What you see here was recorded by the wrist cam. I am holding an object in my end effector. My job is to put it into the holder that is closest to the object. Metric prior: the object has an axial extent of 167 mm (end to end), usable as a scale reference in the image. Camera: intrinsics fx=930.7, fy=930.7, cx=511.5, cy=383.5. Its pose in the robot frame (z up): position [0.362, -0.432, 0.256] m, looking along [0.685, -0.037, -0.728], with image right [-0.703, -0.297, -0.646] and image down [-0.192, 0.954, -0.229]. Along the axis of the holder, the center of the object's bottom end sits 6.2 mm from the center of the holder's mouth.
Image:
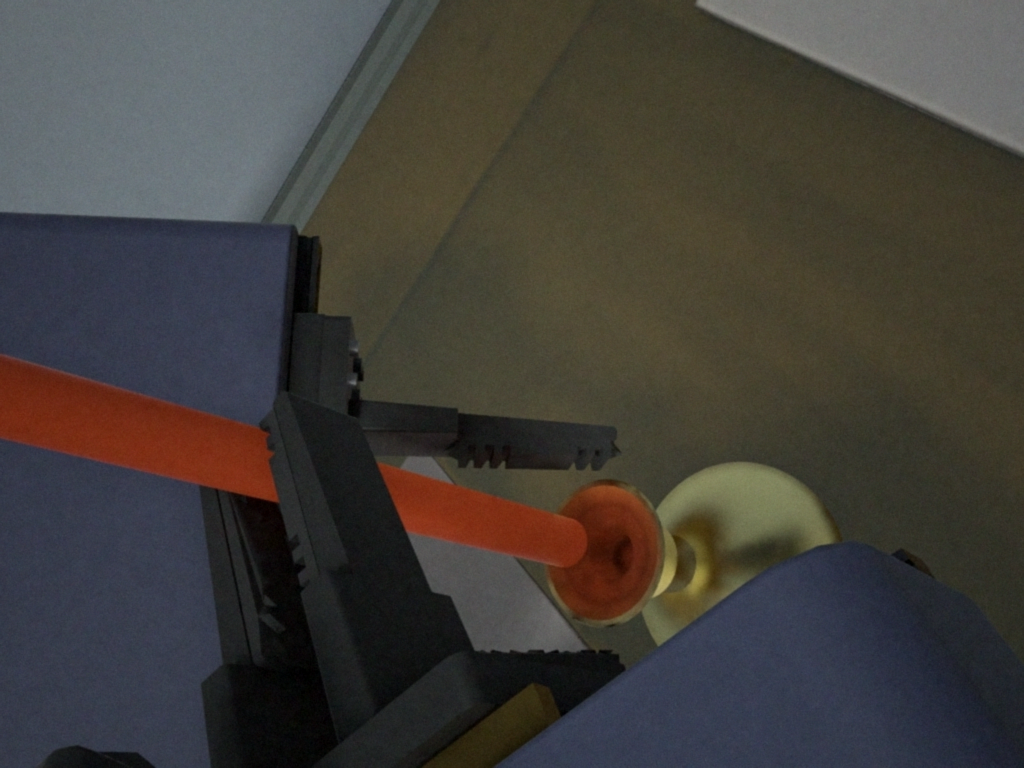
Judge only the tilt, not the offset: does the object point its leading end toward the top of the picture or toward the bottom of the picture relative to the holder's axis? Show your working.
Leading end at (568, 543)
50 mm back along its center line: (426, 506)
If it were straight, that would be at (417, 517)
The difference has a component of 11.9 px toward the top of the picture
At about 5.09 px/mm, that's 11.9 / 5.09 = 2.3 mm
Its rear end leans asin(2.3 / 50) = 3° that way, so its leading end points toward the bottom of the picture
Answer: down
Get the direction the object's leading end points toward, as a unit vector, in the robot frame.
[0.03, 0.05, -1.00]
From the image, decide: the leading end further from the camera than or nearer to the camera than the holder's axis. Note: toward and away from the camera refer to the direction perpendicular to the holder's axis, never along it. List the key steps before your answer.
Leading end at (568, 543), holder at (599, 551)
Gap along the axis ≈ 6.2 mm
Pushed straight in, it lands at (584, 546)
Its miss has a component of 16.3 px further from the camera
Scale that way ≈ 3.37 px/mm
Offset = 16.3 / 3.37 = 4.8 mm
Answer: further
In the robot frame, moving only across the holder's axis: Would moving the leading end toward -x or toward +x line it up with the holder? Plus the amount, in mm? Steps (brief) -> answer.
Move toward the bottom of the picture ≈ 0.7 mm, along [-0.18, 0.98, 0.00]
Move further from the camera ≈ -4.8 mm, along [0.98, 0.18, 0.00]
x: 0.7 × -0.18 + -4.8 × 0.98 = -4.8 mm
Answer: -x, 4.8 mm
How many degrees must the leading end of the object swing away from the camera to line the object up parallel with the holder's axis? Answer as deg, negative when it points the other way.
-2
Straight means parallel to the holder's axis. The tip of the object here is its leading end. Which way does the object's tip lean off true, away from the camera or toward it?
Away
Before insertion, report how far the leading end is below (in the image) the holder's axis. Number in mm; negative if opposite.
-0.7
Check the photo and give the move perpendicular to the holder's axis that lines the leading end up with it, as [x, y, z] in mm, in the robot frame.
[-4.9, -0.2, 0.0]
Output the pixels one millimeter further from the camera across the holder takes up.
3.4
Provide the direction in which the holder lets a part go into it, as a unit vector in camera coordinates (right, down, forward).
[0.65, 0.23, 0.73]
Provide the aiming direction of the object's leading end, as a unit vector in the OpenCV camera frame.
[0.61, 0.27, 0.74]
